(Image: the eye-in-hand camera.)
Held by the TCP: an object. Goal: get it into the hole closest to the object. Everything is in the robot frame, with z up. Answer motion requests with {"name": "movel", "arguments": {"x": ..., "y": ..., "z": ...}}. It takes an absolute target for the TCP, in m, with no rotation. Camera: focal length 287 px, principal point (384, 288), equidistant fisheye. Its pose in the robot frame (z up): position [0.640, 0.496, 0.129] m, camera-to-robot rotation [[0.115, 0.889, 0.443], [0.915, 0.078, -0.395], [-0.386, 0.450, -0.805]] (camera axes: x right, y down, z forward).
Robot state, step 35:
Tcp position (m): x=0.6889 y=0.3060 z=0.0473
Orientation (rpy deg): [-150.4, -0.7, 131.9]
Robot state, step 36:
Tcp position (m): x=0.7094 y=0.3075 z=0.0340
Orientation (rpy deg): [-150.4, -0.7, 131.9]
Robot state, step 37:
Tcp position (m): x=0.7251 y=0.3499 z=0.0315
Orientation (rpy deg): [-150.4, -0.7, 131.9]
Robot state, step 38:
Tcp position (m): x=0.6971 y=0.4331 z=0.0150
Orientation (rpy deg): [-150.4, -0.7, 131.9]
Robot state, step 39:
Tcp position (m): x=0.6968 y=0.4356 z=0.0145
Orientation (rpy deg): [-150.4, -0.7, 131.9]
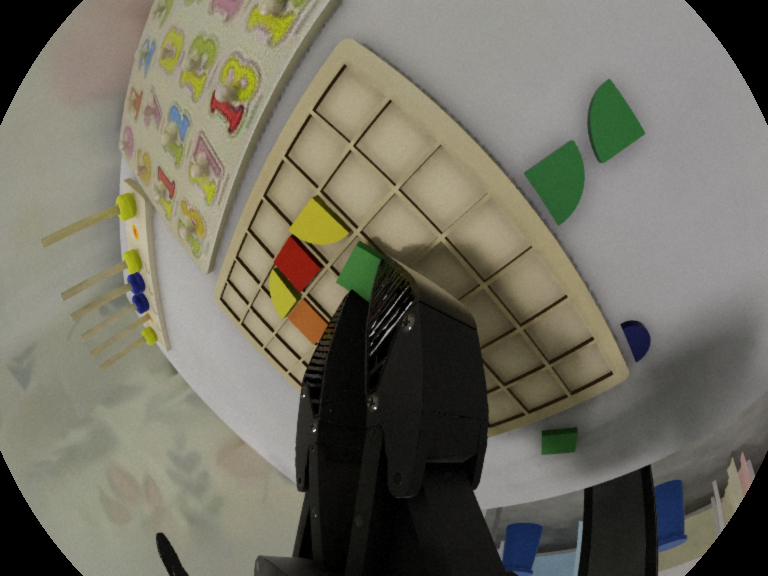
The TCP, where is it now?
x=0.6968 y=0.4356 z=0.0145
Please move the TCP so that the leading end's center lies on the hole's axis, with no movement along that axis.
{"name": "movel", "arguments": {"x": 0.6984, "y": 0.4263, "z": 0.0145}}
